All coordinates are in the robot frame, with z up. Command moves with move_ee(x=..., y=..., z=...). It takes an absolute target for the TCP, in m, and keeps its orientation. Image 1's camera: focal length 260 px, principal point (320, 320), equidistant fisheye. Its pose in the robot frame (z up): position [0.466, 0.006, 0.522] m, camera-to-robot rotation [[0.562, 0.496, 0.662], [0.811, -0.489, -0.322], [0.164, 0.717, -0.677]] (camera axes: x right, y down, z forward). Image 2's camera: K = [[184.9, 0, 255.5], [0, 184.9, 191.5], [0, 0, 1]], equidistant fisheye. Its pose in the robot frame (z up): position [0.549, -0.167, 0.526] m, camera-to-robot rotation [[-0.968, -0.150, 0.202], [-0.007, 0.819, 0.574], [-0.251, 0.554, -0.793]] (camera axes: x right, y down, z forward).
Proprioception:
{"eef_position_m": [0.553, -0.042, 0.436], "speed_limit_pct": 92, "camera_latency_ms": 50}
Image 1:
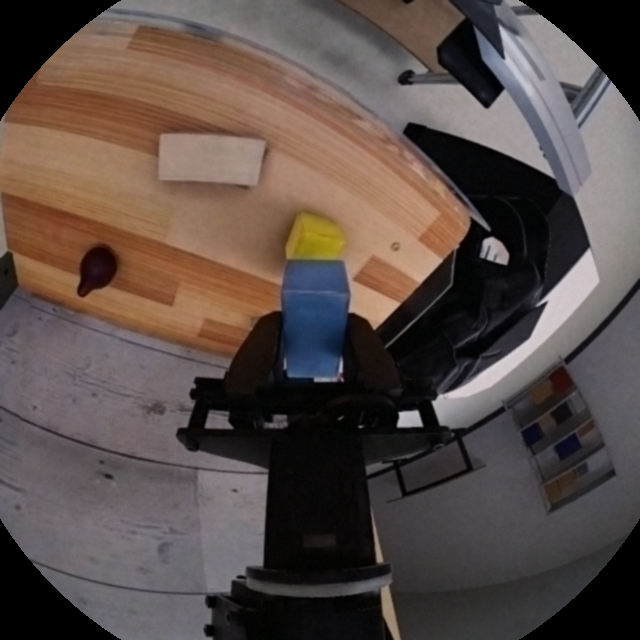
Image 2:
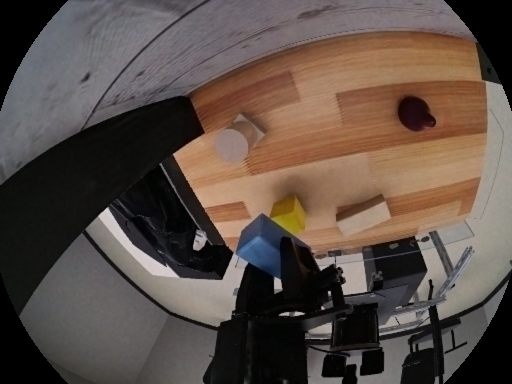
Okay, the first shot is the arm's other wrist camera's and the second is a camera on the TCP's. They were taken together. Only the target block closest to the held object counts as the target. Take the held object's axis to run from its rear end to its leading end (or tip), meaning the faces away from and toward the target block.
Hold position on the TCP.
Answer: move_ee(x=0.553, y=-0.042, z=0.436)

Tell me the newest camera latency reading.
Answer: 50 ms
